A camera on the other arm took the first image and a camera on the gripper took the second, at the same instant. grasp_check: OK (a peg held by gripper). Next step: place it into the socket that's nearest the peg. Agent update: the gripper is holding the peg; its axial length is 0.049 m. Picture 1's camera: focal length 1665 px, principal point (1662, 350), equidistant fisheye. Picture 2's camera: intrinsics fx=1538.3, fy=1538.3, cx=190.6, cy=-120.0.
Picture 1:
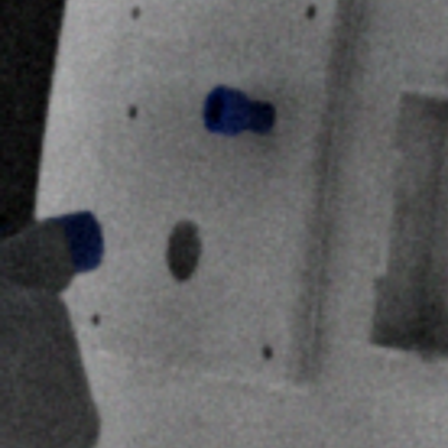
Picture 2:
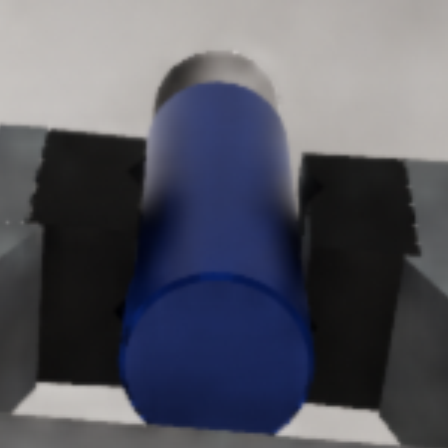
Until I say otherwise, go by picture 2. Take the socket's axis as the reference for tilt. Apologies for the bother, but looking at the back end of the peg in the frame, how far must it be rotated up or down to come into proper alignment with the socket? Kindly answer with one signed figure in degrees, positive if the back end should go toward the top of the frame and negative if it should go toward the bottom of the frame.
+14°
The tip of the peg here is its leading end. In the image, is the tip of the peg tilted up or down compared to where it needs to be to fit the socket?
up
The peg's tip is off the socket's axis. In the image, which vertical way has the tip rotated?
Up
